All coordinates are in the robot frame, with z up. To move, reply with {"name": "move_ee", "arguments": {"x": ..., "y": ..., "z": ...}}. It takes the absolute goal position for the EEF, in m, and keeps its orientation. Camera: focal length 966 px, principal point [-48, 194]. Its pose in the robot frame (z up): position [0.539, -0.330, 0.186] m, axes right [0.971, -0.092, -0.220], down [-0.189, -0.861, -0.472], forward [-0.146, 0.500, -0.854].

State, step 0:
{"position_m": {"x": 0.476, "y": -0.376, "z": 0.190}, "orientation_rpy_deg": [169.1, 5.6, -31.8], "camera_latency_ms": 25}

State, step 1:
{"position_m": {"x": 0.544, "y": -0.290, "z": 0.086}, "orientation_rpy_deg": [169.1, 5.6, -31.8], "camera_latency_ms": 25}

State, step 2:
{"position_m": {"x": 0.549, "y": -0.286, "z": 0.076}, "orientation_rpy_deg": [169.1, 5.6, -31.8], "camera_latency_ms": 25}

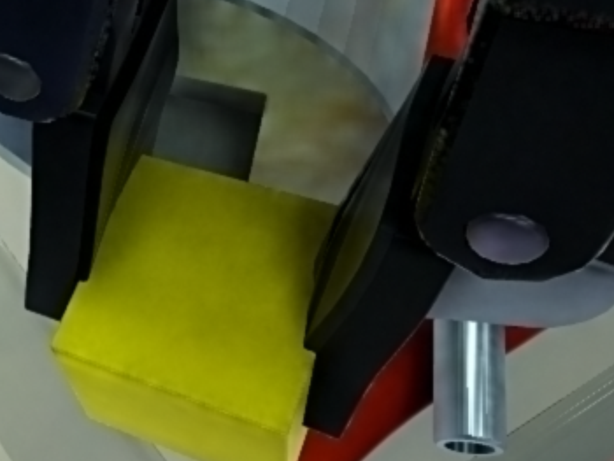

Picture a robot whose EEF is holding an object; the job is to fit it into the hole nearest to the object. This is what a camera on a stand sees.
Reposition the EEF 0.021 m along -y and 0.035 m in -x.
{"name": "move_ee", "arguments": {"x": 0.514, "y": -0.307, "z": 0.076}}
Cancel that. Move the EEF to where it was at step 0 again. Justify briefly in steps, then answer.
Now at {"x": 0.549, "y": -0.286, "z": 0.076}
Move by {"x": -0.073, "y": -0.090, "z": 0.114}
x: 0.549 - 0.073 = 0.476
y: -0.286 - 0.090 = -0.376
z: 0.076 + 0.114 = 0.190
Answer: {"name": "move_ee", "arguments": {"x": 0.476, "y": -0.376, "z": 0.190}}
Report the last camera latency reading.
25 ms
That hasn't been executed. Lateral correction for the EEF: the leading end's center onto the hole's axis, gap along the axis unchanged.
{"name": "move_ee", "arguments": {"x": 0.536, "y": -0.280, "z": 0.077}}
